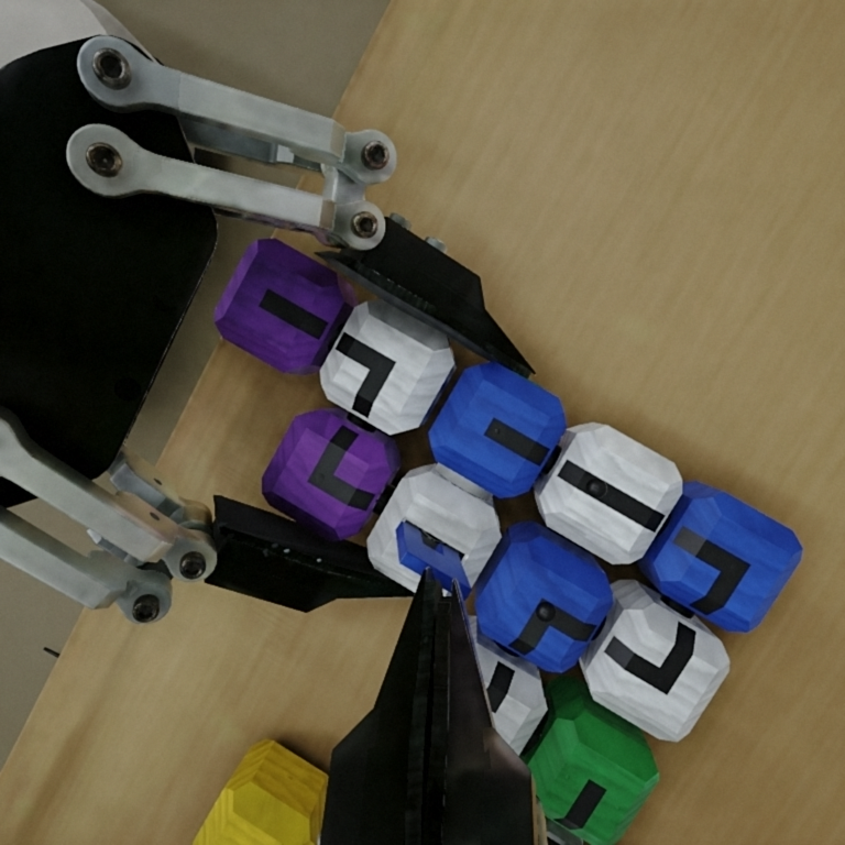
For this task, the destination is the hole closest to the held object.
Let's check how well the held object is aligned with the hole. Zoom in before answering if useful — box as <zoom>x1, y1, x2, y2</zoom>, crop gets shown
<zoom>340, 460, 500, 620</zoom>
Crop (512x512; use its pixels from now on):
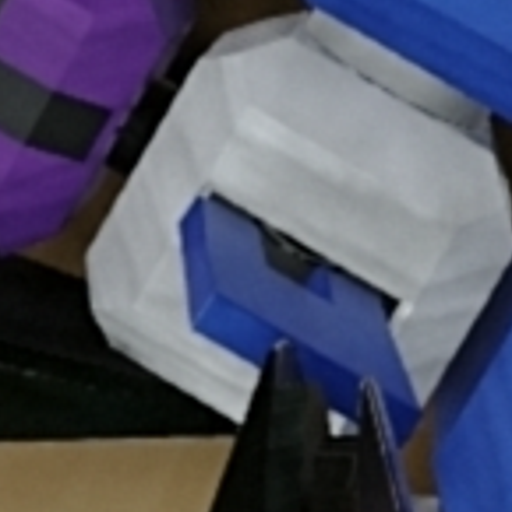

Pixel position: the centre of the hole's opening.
[293, 267]

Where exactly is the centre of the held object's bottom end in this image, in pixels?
[275, 249]

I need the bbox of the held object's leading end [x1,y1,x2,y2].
[181, 187, 368, 310]

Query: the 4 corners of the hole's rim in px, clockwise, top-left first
[211, 190], [402, 301], [376, 344], [186, 233]

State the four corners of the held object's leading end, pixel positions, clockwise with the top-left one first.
[197, 187], [368, 287], [352, 310], [181, 210]

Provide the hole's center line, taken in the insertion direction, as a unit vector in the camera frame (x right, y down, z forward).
[0.10, -0.04, 0.99]

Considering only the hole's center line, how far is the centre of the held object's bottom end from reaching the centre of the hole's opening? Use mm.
Hard to tell when looking along the axis: roughly 0 to 7 mm. A look from the side would settle it.

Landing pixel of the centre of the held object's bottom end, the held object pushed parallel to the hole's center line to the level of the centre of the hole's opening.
[281, 235]

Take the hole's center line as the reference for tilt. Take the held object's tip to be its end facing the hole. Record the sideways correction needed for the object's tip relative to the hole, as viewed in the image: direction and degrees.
Right, 10°

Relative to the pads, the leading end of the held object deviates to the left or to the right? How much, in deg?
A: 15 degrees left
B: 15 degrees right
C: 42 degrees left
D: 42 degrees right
A

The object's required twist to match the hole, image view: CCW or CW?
CCW

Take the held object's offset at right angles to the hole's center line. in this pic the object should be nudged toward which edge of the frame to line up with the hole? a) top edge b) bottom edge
b

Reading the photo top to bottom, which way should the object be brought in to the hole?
Toward the bottom

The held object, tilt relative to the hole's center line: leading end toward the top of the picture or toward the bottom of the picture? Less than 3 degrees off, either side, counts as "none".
Up
